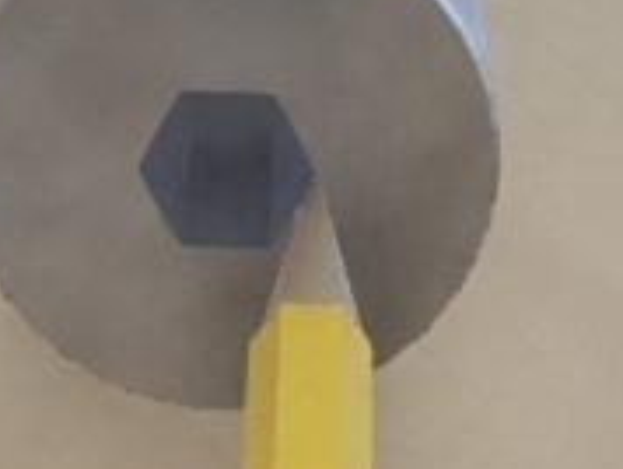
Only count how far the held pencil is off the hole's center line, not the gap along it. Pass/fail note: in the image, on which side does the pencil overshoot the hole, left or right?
Right
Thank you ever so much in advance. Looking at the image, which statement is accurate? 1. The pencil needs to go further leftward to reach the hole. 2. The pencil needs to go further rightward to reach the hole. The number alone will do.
1
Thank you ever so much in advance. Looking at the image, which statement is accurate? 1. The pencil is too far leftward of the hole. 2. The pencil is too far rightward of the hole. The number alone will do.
2
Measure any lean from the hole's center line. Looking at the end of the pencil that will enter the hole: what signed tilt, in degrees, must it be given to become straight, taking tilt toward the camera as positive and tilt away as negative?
-13°
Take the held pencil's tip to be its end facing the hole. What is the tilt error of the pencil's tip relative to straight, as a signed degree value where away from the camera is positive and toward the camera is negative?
-13°
